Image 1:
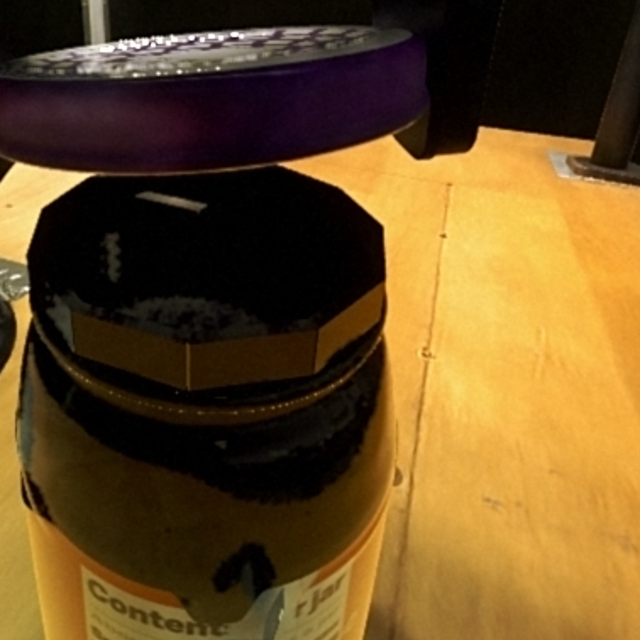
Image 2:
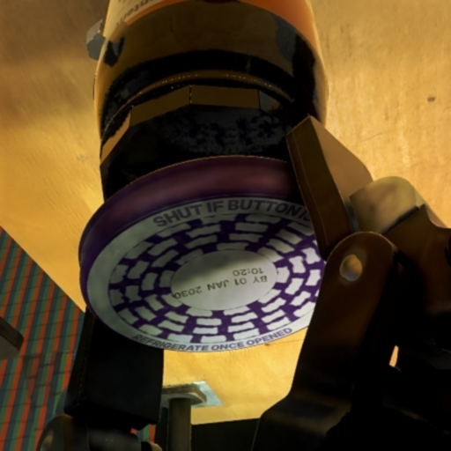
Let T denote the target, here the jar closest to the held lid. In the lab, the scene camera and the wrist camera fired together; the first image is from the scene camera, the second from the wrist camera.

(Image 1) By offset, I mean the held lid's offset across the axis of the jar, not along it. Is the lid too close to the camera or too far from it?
Too far

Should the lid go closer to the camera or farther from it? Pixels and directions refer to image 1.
Closer

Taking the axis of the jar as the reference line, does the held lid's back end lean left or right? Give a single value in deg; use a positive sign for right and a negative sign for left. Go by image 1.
-5

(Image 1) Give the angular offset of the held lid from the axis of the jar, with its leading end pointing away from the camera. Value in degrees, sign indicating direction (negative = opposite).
-2

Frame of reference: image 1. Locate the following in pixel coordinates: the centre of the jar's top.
[206, 216]

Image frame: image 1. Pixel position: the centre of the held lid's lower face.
[200, 102]

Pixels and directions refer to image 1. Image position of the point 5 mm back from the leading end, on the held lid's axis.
[197, 72]

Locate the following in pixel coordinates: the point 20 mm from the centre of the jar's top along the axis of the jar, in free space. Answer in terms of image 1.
[207, 107]

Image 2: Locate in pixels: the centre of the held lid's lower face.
[221, 257]

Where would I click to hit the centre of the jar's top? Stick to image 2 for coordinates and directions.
[213, 193]

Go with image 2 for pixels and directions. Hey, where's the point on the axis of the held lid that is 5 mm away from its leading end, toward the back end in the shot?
[223, 274]

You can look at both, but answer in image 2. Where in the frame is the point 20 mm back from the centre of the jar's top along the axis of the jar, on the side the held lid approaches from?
[213, 255]

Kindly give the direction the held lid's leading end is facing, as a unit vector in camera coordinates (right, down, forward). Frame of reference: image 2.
[-0.11, -0.76, 0.64]

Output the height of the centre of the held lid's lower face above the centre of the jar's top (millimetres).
20.6 mm

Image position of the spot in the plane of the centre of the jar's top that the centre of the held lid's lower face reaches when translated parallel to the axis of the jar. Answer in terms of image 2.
[219, 193]

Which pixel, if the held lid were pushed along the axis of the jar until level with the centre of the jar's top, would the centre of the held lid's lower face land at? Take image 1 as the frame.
[199, 213]

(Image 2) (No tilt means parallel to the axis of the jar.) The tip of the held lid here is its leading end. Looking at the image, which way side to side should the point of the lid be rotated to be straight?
Right

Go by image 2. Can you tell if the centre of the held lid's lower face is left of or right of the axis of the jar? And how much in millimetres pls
Right, 1.7 mm

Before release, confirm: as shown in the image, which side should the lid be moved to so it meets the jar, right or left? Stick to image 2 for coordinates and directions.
Left
